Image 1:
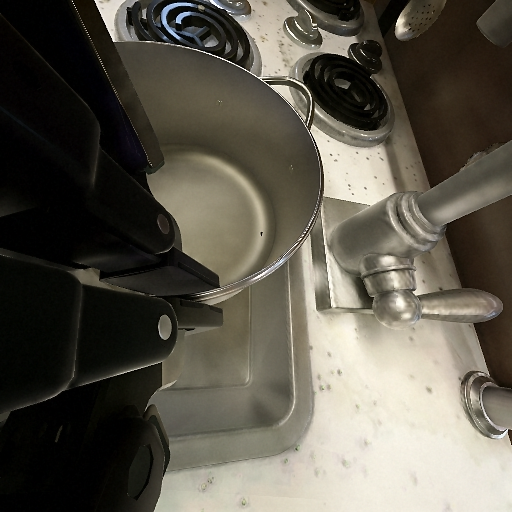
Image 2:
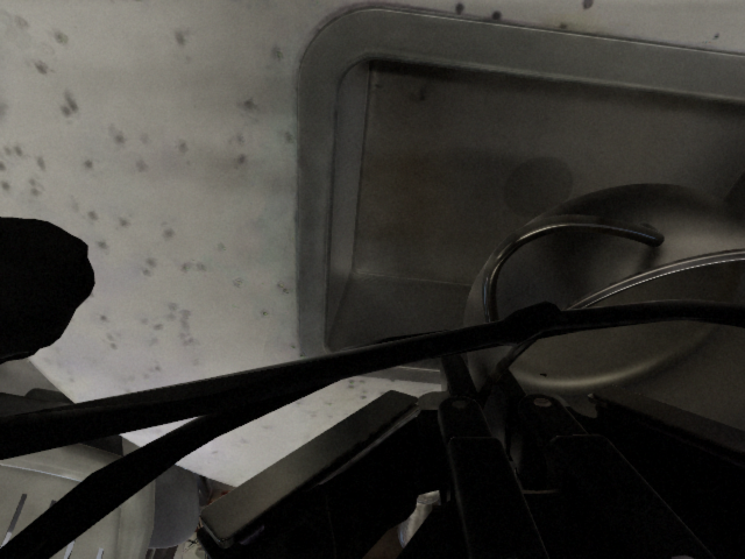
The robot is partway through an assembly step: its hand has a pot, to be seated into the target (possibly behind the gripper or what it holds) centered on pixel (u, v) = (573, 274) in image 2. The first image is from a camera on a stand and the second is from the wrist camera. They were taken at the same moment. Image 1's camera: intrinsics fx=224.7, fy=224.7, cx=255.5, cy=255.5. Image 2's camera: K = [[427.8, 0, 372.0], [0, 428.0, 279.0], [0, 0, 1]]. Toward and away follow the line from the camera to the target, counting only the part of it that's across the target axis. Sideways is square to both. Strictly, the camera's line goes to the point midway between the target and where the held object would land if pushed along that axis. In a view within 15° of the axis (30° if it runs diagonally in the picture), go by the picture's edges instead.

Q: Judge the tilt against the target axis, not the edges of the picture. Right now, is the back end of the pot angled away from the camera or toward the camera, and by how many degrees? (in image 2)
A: Toward the camera, 2 degrees

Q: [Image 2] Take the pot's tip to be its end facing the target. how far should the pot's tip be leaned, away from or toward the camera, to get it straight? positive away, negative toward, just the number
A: -2°

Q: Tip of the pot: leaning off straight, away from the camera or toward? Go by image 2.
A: Away

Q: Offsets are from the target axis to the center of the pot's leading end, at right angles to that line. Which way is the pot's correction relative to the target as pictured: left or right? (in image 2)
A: Left

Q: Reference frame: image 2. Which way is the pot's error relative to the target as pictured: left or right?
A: Right

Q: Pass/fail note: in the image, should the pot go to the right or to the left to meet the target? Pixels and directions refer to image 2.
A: To the left

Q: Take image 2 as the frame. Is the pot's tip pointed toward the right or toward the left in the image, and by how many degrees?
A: Toward the left, 4°

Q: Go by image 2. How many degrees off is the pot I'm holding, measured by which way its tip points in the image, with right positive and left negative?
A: -4°

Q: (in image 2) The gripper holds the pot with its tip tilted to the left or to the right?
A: The tip is tilted to the left.

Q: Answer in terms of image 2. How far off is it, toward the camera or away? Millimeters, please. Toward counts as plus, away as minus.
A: -8.3 mm
